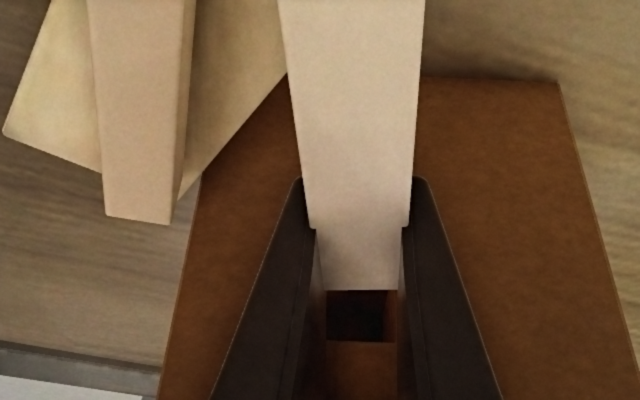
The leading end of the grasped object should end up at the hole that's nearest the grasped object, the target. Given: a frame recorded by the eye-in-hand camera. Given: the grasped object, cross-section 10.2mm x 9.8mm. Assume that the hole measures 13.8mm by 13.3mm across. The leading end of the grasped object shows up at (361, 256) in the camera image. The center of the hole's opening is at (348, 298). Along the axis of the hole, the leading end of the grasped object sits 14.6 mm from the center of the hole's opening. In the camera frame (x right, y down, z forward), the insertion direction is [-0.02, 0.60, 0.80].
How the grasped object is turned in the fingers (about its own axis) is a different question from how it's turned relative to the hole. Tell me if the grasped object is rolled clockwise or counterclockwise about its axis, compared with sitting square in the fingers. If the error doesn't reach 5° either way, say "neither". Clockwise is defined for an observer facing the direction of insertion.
neither

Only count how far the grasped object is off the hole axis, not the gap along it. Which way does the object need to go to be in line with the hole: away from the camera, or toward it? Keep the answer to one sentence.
It needs to go away from the camera.

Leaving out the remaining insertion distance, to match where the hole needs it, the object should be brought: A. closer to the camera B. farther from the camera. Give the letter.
B

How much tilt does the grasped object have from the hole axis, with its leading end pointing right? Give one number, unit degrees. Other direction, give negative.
5

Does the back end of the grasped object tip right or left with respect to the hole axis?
Left

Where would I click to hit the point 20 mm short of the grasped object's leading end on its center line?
(357, 147)

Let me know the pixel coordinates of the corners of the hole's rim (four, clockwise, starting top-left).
(303, 257), (394, 261), (396, 343), (297, 338)

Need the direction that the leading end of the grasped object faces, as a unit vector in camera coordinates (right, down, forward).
[0.07, 0.61, 0.79]

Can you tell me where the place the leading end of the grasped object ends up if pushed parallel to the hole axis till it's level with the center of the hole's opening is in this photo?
(353, 310)
